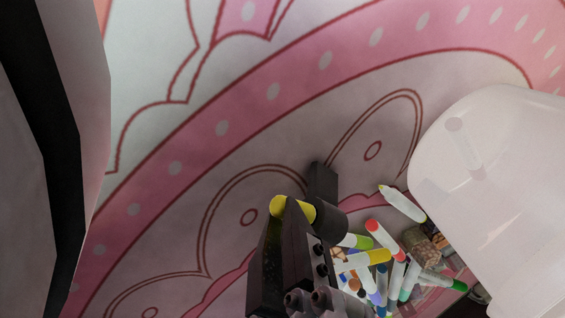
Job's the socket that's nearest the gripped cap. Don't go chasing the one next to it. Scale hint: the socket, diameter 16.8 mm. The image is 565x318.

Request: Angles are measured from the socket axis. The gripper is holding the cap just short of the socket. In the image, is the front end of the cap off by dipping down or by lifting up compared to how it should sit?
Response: up
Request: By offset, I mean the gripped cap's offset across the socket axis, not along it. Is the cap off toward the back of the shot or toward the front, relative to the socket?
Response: Toward the front
